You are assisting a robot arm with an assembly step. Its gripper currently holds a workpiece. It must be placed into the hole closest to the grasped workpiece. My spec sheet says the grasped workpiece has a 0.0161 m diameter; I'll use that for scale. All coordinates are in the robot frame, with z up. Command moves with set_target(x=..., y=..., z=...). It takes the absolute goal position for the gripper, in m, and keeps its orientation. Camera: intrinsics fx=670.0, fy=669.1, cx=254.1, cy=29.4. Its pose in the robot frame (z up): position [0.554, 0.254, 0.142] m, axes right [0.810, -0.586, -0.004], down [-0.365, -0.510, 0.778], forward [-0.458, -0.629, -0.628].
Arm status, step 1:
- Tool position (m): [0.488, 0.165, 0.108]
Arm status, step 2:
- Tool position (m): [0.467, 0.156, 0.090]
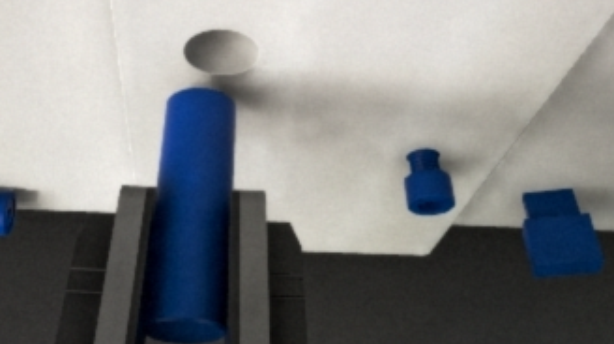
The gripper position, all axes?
[0.467, 0.156, 0.090]
